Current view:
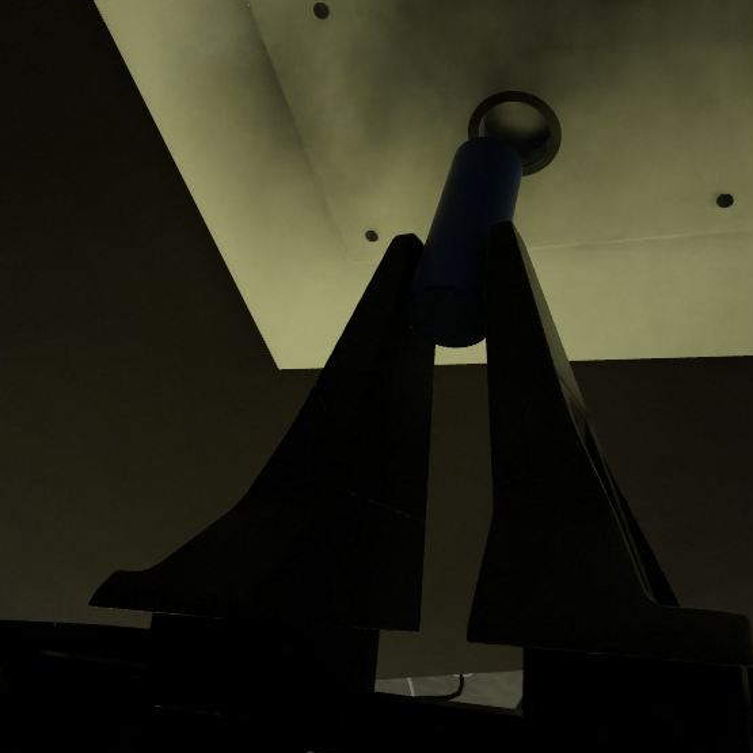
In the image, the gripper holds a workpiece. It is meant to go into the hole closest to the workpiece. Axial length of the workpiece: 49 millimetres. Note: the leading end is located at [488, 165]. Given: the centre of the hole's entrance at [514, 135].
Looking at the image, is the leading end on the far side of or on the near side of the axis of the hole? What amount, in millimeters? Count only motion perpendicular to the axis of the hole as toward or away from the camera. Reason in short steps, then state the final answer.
Leading end at [488, 165], hole at [514, 135]
Gap along the axis ≈ 10.4 mm
Pushed straight in, it lands at [495, 145]
Its miss has a component of 15.1 px to the far side
Scale that way ≈ 3.78 px/mm
Offset = 15.1 / 3.78 = 4.0 mm
Answer: far side, 4.0 mm

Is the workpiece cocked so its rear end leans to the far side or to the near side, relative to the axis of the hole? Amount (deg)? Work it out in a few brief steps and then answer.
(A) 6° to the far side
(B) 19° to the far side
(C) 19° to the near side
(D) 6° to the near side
Leading end at [488, 165]
30 mm back along its center line: [465, 250]
If it were straight, that would be at [462, 237]
The difference has a component of 11.8 px to the far side
At about 4.07 px/mm, that's 11.8 / 4.07 = 2.9 mm
Its rear end leans asin(2.9 / 30) = 6° that way, so its leading end points to the near side
Answer: A

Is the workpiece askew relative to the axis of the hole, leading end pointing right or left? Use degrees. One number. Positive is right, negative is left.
-3
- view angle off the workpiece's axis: 35°
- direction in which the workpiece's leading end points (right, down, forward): [0.22, -0.66, 0.72]
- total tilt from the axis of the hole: 6°
